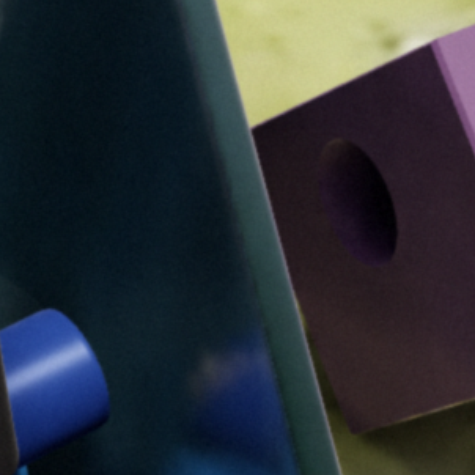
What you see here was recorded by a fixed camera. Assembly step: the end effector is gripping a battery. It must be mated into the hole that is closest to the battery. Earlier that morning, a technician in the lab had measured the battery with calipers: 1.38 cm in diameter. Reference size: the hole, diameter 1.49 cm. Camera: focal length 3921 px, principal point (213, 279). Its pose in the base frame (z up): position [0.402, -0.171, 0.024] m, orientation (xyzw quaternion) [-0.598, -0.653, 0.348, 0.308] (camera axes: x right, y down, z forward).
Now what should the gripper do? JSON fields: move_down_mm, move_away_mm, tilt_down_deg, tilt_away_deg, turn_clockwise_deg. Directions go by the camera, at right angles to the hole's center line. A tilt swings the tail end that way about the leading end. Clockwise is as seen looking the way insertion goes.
{"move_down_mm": -5.1, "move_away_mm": 1.9, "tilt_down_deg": -4, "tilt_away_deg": -4, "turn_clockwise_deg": 0}

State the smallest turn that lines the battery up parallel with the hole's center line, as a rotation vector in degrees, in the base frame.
[-4, -4, 0]

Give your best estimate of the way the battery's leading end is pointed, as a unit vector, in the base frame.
[-0.63, 0.77, 0.10]

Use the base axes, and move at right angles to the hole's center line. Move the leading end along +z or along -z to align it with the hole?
+z

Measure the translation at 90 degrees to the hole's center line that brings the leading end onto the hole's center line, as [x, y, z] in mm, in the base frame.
[-3.6, -3.0, 2.7]

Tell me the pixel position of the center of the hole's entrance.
(357, 203)

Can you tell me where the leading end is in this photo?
(88, 360)

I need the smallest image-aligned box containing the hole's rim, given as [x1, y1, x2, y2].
[317, 138, 397, 266]

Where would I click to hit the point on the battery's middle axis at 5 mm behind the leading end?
(48, 380)

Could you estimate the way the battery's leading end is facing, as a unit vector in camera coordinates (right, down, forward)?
[0.83, -0.41, 0.39]

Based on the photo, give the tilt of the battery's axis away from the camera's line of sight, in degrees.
69.2°

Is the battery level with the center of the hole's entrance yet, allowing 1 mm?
no

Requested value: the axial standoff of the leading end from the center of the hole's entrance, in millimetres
38.4 mm

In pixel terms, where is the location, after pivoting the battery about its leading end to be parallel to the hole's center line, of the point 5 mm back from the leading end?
(48, 376)
